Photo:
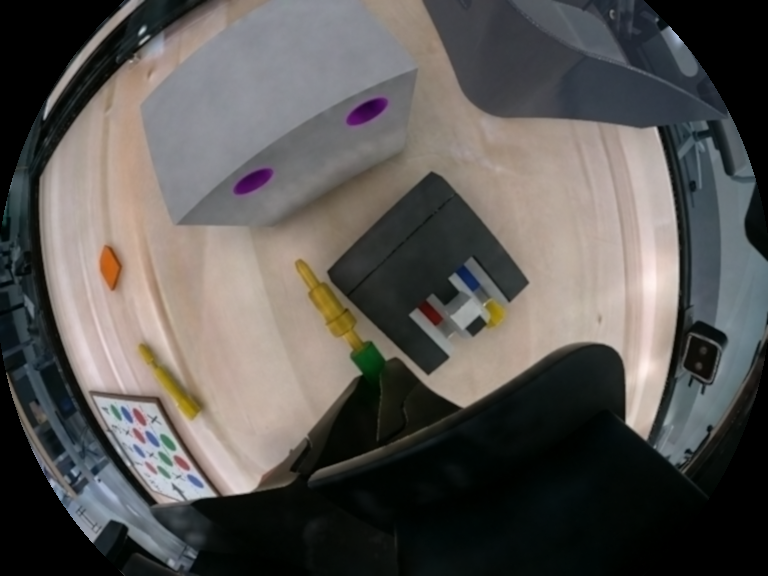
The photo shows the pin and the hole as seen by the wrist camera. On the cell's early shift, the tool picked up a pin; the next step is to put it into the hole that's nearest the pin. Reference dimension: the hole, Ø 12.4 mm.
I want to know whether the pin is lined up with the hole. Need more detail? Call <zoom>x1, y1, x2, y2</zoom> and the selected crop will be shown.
<zoom>130, 120, 400, 390</zoom>
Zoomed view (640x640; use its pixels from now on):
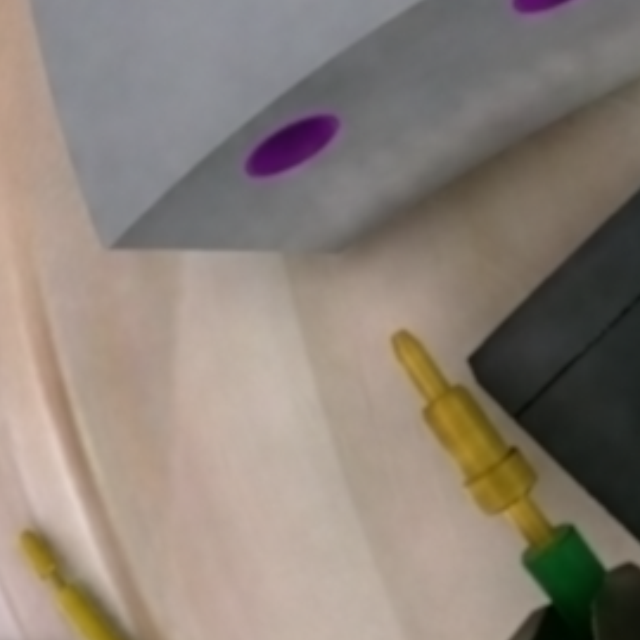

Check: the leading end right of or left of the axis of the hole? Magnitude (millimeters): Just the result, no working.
Right, 0.7 mm

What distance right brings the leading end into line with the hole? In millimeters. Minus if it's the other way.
-0.7

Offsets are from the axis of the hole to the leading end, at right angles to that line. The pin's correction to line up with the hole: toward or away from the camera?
Toward

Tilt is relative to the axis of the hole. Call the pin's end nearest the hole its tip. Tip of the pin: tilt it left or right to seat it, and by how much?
Right by 4°

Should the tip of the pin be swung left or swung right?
It should be swung right.

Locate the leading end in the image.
(396, 332)

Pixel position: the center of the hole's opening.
(292, 146)

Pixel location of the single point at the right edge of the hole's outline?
(334, 124)

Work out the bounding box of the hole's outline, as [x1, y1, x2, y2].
[250, 118, 334, 174]

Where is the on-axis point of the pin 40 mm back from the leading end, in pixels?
(561, 562)

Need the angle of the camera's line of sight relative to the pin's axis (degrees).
84°

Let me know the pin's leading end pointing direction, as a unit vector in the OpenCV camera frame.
[-0.55, -0.82, -0.16]

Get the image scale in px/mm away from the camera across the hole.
3.0

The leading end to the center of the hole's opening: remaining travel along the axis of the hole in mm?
28.6 mm

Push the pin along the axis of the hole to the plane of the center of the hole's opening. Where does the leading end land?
(305, 161)
